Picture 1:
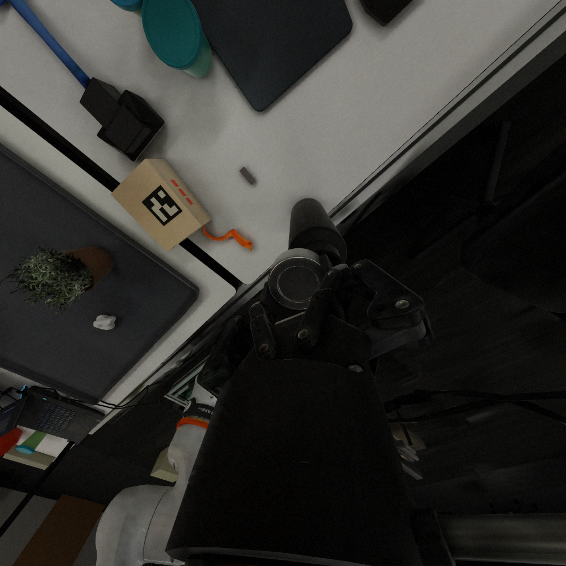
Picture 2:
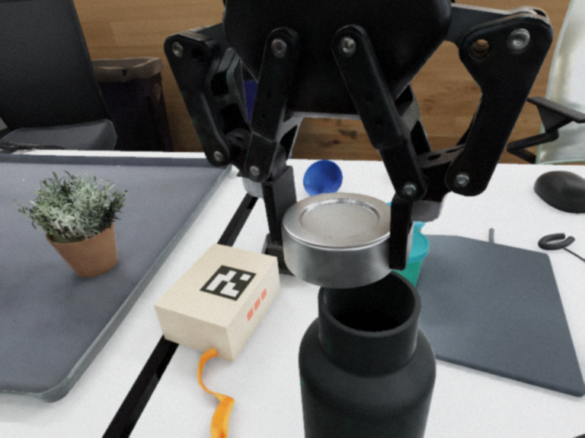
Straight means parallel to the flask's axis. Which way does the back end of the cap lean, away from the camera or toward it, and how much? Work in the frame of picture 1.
Toward the camera, 2 degrees.
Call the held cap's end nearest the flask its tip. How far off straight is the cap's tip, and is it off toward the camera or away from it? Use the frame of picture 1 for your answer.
2°, away from the camera
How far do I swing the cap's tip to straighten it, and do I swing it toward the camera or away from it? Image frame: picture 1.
2°, toward the camera
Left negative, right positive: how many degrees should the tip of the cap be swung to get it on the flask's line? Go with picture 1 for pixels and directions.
-3°
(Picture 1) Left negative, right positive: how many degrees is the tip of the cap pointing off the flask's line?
3°
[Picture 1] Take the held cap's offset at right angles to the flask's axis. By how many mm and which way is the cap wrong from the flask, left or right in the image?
22.7 mm left
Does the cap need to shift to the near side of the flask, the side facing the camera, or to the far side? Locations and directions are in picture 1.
far
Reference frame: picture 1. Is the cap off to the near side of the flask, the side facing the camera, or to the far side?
near
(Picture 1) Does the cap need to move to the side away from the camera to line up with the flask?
Yes
